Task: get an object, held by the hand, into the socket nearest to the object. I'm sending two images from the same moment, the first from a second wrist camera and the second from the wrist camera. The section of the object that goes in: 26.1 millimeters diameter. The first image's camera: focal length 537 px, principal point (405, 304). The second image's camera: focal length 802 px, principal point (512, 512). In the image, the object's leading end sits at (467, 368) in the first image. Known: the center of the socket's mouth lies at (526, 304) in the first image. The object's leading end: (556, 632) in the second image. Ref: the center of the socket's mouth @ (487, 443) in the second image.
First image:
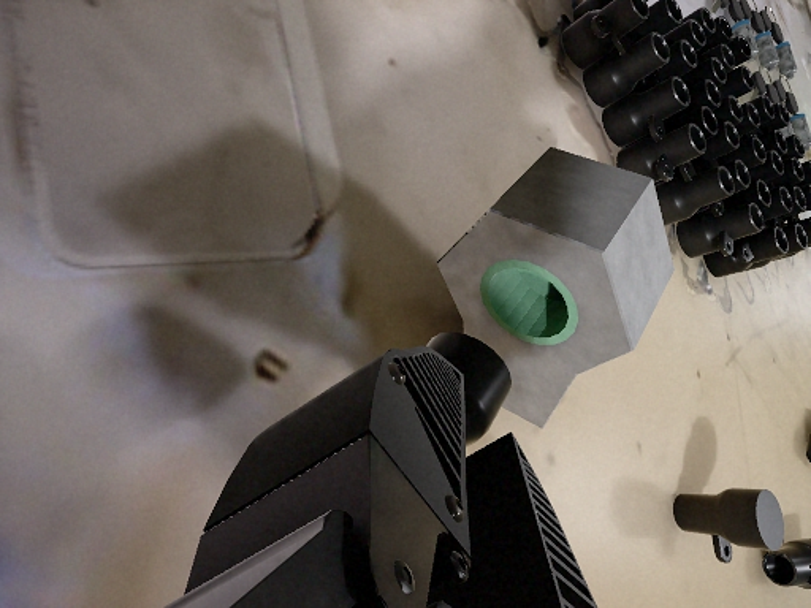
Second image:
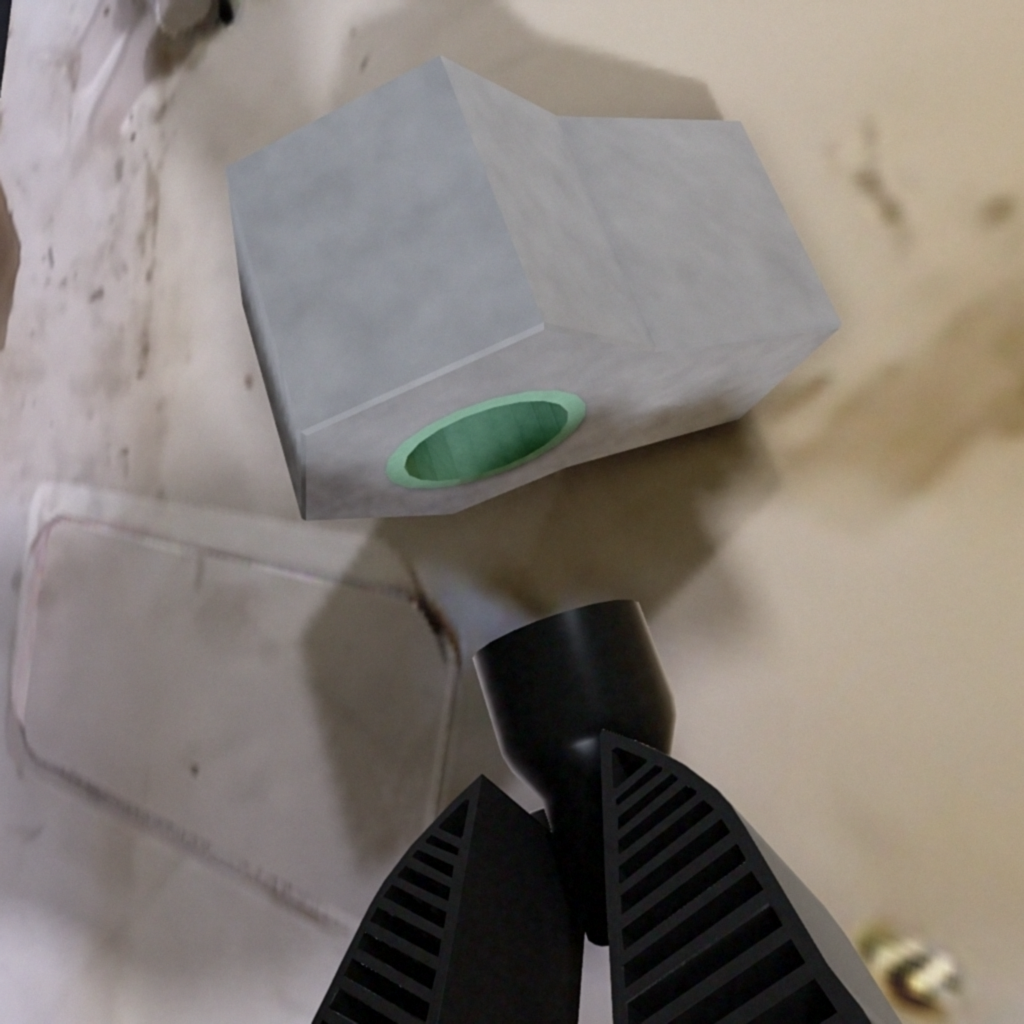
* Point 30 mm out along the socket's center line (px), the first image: (479, 367)
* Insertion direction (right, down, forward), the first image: [0.57, -0.59, 0.57]
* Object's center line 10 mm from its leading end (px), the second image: (578, 696)
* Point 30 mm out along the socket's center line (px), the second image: (551, 624)
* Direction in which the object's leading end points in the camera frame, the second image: [-0.30, -0.89, 0.33]
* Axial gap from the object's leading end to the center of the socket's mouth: 31 mm
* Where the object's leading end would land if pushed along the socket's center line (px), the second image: (491, 449)
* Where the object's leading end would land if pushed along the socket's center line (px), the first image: (516, 303)
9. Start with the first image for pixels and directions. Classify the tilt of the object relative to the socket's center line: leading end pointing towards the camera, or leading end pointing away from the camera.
Away
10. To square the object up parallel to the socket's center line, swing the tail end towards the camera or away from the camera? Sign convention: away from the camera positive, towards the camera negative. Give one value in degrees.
3
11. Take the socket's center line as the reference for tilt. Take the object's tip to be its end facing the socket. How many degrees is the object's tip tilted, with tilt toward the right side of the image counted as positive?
-3°
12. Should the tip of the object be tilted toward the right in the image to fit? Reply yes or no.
yes
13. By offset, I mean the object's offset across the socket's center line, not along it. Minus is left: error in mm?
-3 mm
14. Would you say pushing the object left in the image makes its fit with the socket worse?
Yes
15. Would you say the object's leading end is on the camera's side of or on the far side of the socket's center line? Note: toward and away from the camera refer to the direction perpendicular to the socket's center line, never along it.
Far side
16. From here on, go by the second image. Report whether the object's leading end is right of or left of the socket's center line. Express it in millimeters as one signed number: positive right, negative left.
0
